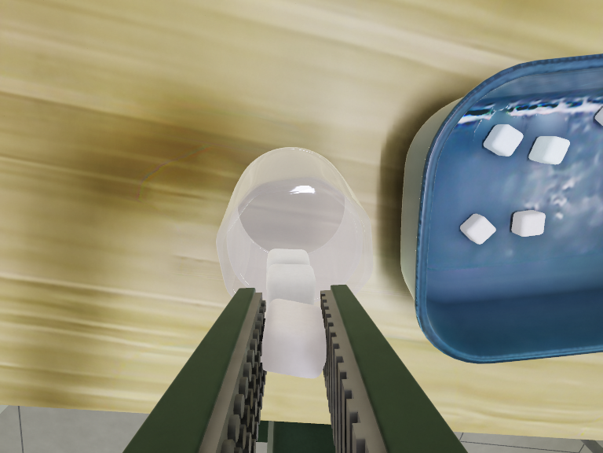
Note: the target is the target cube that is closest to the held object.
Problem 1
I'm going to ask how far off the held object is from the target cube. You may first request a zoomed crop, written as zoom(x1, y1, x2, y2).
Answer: zoom(200, 220, 360, 380)
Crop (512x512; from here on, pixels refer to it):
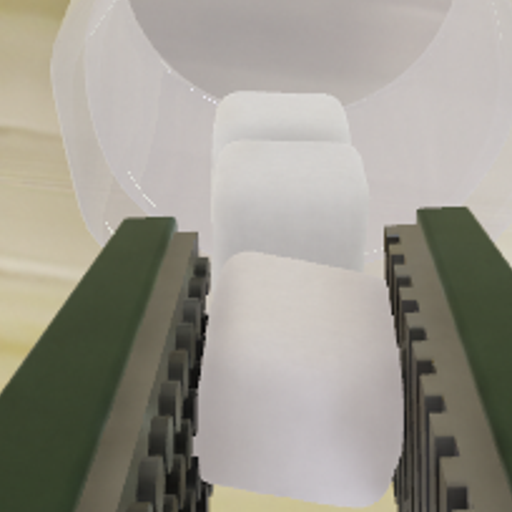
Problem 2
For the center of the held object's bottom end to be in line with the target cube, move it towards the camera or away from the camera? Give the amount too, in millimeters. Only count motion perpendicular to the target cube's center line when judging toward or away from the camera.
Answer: away, 2.1 mm
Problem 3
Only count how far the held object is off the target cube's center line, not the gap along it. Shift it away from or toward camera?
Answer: Away
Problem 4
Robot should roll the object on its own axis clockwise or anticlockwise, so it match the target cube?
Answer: anticlockwise
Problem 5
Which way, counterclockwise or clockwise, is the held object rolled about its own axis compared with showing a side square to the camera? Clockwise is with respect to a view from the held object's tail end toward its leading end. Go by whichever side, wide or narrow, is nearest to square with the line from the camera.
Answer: clockwise
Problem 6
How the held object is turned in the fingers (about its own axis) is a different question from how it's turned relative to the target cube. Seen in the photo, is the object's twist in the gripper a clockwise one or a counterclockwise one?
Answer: It's a clockwise twist.
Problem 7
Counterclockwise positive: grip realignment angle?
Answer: +15°
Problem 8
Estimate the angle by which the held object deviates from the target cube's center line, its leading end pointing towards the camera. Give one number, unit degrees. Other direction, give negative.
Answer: -1
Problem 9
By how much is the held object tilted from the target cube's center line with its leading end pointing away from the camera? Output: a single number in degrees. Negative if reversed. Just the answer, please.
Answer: 1
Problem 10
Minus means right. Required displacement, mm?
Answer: 0.7 mm
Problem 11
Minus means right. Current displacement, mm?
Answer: -0.7 mm
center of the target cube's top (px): (290, 257)
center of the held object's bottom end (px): (300, 314)
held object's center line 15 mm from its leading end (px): (301, 430)
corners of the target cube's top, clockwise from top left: (219, 187), (368, 192), (357, 322), (215, 319)
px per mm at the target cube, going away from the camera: 8.6
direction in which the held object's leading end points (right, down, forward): [-0.03, -0.27, 0.96]
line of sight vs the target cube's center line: 31°
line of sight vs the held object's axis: 33°
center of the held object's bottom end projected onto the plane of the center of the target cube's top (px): (296, 238)
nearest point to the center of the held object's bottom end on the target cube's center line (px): (293, 335)
